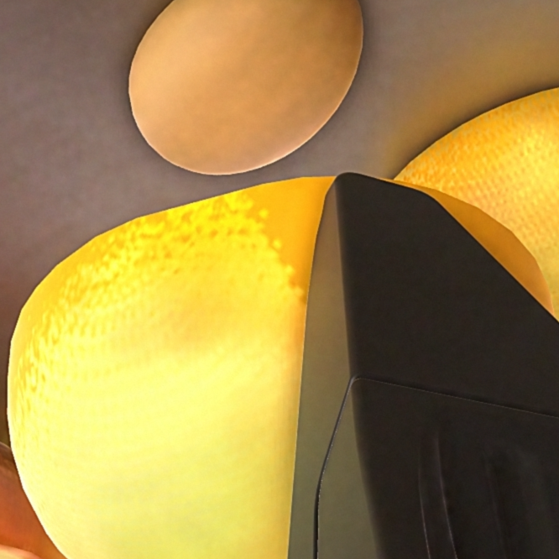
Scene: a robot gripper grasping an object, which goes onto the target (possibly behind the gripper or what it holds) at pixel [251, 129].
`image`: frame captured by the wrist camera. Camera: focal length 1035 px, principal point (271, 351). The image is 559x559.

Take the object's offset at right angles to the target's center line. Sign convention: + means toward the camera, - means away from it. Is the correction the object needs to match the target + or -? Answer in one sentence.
The correction is +.
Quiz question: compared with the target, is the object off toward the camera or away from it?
Away from it
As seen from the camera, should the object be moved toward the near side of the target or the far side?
near
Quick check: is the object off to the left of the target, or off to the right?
It's off to the right.
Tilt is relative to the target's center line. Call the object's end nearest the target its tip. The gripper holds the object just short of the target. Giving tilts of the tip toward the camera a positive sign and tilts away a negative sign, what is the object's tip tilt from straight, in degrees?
-4°
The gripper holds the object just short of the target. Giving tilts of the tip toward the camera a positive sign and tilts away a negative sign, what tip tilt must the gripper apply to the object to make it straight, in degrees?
+4°
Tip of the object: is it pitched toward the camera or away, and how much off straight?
Away, 4°
